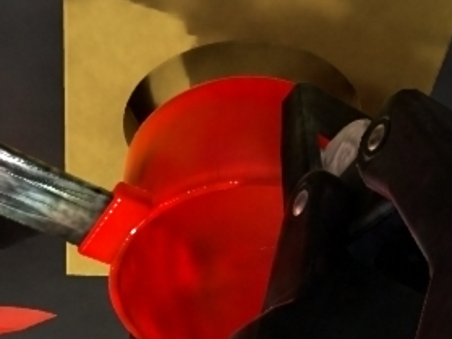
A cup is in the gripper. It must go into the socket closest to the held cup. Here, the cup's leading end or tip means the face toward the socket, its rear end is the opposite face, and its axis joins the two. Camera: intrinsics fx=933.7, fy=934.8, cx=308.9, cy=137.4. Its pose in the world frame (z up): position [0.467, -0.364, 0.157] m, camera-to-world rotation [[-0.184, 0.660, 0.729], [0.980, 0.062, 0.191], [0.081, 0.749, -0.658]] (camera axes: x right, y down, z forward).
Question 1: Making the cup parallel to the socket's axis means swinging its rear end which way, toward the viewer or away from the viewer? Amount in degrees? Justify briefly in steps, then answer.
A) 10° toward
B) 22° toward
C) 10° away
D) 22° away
If it were straight, the cup would be seen about 50° from end-on
It's seen about 40° from end-on
Its rear end leans 50 - 40 = 10° toward the viewer, so its leading end points away from the viewer
Final answer: C
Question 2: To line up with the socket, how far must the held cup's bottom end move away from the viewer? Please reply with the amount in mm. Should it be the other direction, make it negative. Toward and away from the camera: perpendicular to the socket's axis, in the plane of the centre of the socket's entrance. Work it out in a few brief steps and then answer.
Leading end at (246, 167), socket at (244, 128)
Gap along the axis ≈ 11.2 mm
Pushed straight in, it lands at (244, 128)
Its miss has a component of 0.5 px away from the viewer
Scale that way ≈ 3.02 px/mm
Offset = 0.5 / 3.02 = 0.2 mm
Final answer: -0.2
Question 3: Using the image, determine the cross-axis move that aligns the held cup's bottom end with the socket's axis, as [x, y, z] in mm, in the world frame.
[-0.1, -0.2, 0.0]
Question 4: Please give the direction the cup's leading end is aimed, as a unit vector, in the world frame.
[0.17, 0.03, -0.98]
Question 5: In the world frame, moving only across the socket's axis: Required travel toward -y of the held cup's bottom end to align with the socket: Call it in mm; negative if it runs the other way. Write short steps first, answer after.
Move to the right ≈ -0.1 mm, along [-0.16, 0.99, 0.00]
Move away from the viewer ≈ -0.2 mm, along [0.99, 0.16, 0.00]
y: -0.1 × 0.99 + -0.2 × 0.16 = -0.1 mm
Final answer: 0.1
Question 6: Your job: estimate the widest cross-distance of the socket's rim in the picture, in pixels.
239
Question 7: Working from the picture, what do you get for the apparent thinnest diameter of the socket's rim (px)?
160
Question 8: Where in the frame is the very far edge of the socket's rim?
(247, 200)
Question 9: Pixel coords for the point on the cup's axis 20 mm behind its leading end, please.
(250, 233)
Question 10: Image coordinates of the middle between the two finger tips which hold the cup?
(253, 199)
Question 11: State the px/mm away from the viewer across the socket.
3.0
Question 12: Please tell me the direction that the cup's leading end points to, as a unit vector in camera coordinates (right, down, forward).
[-0.09, -0.62, 0.78]
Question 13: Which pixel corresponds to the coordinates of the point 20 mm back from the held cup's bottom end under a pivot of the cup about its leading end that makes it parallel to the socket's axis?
(250, 244)
